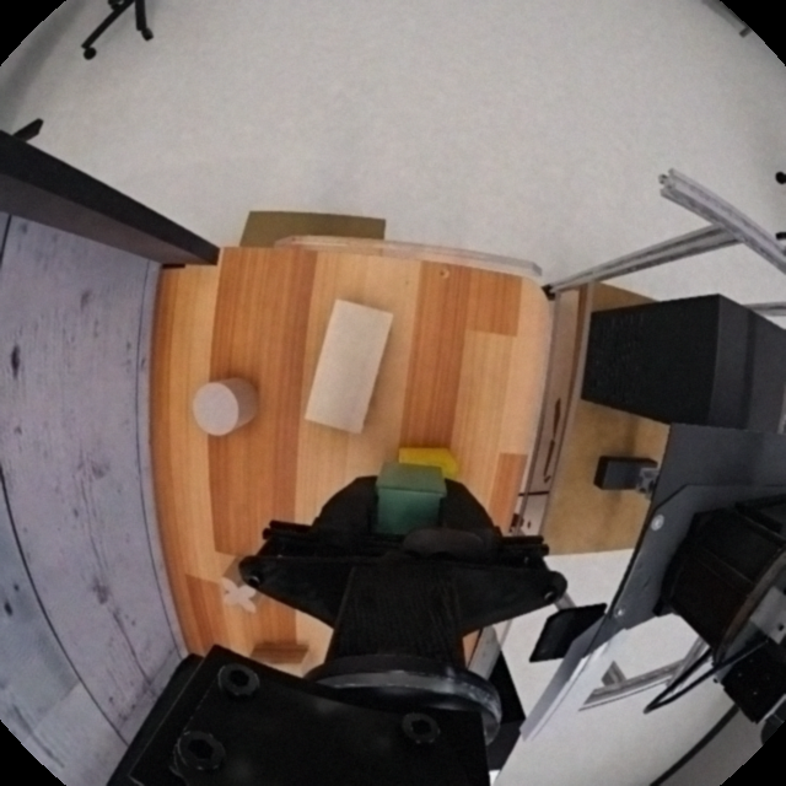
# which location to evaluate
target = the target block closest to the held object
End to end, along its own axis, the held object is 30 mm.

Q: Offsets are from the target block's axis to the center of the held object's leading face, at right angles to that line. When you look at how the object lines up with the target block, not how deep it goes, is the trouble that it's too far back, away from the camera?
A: No
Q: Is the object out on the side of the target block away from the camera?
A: No
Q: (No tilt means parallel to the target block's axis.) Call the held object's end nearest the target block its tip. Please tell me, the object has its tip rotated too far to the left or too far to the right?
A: Too far to the right.
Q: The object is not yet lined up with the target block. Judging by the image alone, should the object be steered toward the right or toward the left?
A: Toward the right
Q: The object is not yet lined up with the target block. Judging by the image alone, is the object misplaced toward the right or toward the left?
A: Toward the left
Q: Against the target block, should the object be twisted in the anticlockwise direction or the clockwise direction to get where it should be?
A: anticlockwise
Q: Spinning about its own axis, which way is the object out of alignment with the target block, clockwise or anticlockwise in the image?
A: It's out clockwise.
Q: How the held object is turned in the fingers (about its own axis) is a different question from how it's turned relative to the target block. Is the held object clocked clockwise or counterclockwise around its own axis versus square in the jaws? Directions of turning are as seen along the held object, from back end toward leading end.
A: clockwise
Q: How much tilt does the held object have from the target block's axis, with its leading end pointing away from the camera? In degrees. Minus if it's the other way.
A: 0
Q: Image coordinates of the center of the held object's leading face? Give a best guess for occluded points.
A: [409, 490]
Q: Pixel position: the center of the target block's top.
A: [428, 490]
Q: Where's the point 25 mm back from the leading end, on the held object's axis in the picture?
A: [407, 514]
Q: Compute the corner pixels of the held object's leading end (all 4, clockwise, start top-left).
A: [382, 459], [442, 465], [434, 518], [377, 512]
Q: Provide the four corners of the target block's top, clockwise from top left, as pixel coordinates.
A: [400, 464], [458, 464], [454, 515], [399, 515]
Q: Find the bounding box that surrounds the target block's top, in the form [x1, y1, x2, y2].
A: [399, 464, 458, 515]
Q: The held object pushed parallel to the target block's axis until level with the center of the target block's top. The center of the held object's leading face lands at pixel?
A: [408, 482]
